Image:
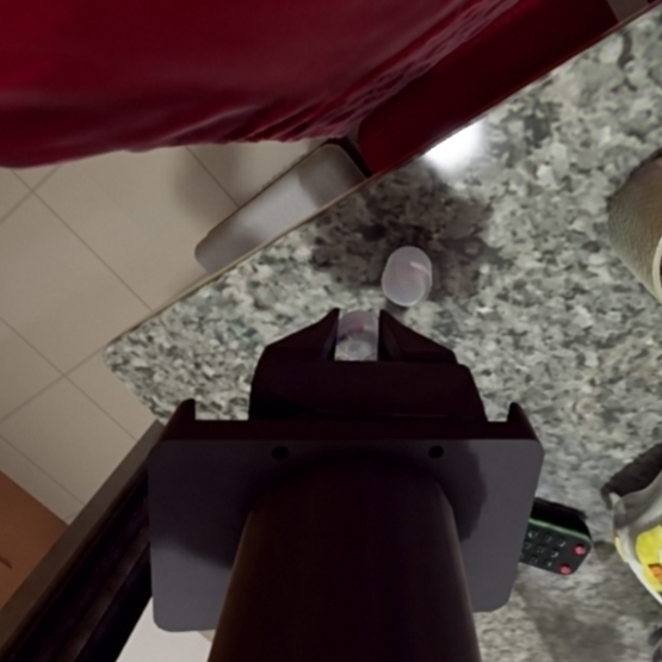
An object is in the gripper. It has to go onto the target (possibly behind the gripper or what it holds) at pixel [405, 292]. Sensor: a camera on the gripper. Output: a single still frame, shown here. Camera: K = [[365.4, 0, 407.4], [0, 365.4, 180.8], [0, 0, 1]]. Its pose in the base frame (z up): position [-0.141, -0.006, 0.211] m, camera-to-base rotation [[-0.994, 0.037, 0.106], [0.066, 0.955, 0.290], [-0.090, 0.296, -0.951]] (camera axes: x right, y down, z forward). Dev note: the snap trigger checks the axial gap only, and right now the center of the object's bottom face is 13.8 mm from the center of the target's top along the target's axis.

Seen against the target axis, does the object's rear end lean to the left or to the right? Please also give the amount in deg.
12 deg right
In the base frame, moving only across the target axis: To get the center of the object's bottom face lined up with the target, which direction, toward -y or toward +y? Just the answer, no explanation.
-y
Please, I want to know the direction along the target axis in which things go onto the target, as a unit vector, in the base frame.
[0.00, 0.00, -1.00]
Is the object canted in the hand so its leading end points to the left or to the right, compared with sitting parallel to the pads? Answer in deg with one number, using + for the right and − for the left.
0
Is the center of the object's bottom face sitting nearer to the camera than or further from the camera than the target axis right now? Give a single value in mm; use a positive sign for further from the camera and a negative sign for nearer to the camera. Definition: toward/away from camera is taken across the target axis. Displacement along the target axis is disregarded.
18.4
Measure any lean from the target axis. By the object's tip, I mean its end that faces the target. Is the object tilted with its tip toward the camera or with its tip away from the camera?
It's tilted 5° with its tip toward the camera.
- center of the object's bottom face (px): (358, 324)
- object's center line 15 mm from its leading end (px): (357, 347)
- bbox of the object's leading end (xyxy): [337, 309, 378, 339]
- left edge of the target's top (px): (390, 288)
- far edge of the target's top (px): (401, 304)
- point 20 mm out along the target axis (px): (401, 314)
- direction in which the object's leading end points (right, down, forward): [-0.09, -0.42, 0.91]
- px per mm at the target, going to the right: 1.7
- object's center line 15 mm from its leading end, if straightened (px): (351, 344)
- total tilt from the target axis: 13 deg
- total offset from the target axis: 27.9 mm
